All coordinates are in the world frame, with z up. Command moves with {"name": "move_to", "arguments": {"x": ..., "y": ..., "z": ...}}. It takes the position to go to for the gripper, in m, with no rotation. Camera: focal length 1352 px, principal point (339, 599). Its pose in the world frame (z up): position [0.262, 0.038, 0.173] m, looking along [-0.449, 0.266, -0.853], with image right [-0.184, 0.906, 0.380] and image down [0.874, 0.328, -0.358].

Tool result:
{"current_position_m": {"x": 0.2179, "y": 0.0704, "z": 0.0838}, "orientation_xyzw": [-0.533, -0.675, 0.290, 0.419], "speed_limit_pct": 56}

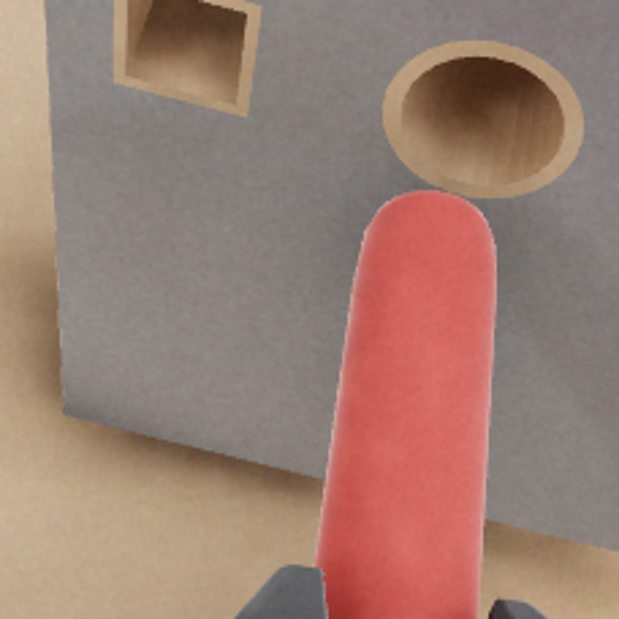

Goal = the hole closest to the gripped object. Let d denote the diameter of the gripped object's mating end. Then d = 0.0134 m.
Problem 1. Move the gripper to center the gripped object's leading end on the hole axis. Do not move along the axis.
{"name": "move_to", "arguments": {"x": 0.2179, "y": 0.0730, "z": 0.0850}}
